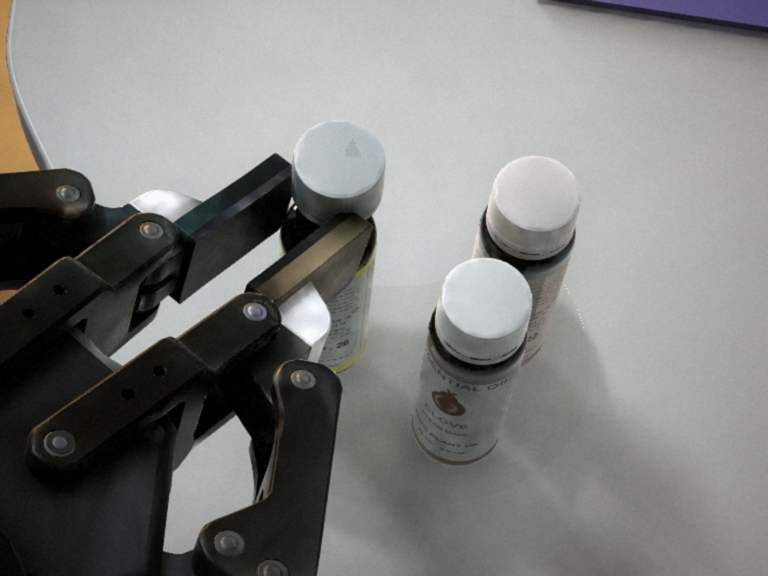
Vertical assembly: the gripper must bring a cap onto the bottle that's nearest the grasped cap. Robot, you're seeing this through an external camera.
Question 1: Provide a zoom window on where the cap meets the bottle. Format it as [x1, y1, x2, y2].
[250, 130, 400, 280]
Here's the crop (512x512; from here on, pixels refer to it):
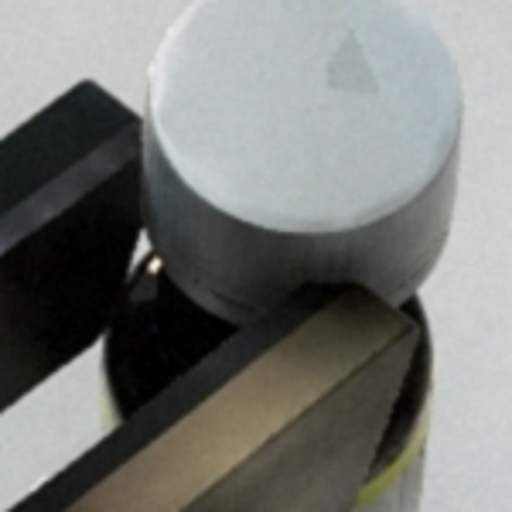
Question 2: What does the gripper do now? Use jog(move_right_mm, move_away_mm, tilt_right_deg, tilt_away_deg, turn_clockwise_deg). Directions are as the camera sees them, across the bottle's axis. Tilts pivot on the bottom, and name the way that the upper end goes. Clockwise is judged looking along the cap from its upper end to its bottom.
jog(-1.3, -1.7, -1, 1, 0)
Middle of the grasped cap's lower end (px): (296, 199)
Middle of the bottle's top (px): (272, 286)
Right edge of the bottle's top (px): (388, 293)
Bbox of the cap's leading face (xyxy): [138, 63, 453, 338]
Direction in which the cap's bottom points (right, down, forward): [-0.07, 0.44, 0.89]
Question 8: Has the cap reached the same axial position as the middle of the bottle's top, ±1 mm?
No
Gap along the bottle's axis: 9 mm
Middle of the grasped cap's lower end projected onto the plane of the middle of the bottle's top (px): (292, 266)
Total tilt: 1°
